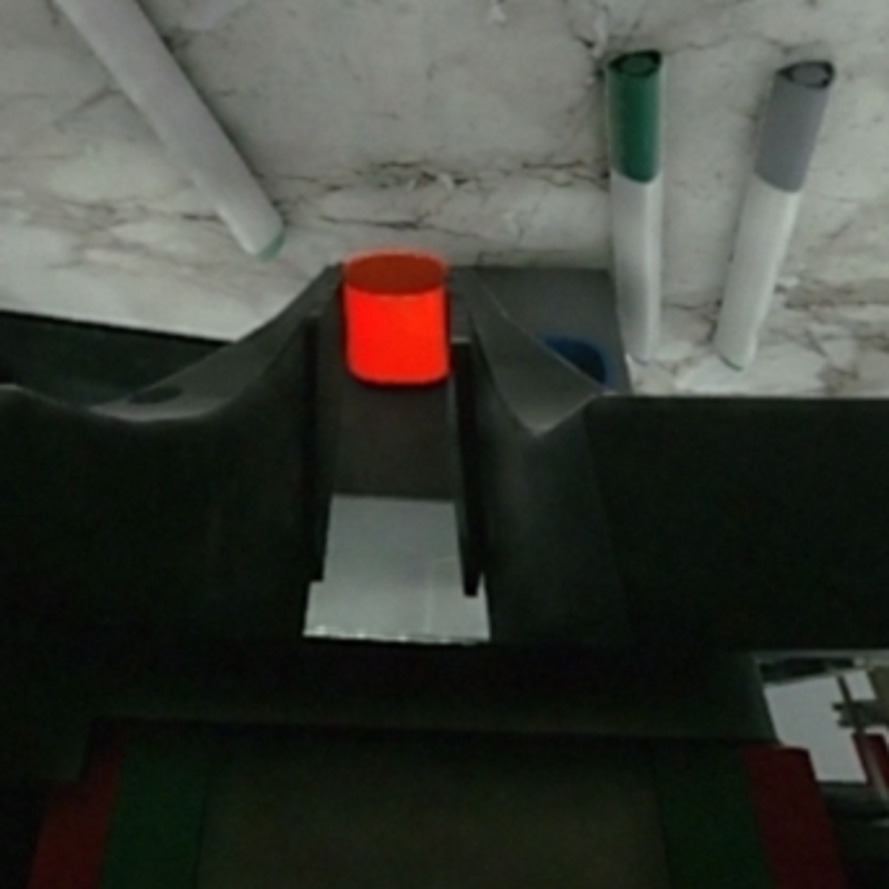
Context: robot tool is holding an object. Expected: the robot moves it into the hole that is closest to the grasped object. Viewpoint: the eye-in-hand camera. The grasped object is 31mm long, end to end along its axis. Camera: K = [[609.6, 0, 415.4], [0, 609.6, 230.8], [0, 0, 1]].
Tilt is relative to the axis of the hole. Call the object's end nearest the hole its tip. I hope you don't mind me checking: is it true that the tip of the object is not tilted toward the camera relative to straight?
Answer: No
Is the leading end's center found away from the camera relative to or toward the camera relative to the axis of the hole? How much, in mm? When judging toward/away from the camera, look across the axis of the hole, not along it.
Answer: toward, 3.5 mm
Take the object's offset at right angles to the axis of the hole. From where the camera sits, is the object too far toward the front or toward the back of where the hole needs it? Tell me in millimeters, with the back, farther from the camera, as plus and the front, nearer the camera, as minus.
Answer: -3.5 mm
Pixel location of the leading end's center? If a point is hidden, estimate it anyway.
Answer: (400, 356)
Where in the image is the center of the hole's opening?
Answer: (400, 361)
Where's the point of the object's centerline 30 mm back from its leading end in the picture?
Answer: (395, 274)
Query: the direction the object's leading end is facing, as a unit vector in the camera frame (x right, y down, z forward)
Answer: [0.03, 0.76, 0.65]
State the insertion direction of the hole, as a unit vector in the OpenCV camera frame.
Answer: [0.03, 0.68, 0.74]
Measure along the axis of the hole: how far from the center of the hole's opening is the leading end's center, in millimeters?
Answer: 8.7 mm
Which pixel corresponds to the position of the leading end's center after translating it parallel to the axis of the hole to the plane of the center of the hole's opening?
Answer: (402, 372)
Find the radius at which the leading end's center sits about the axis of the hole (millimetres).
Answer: 3.5 mm
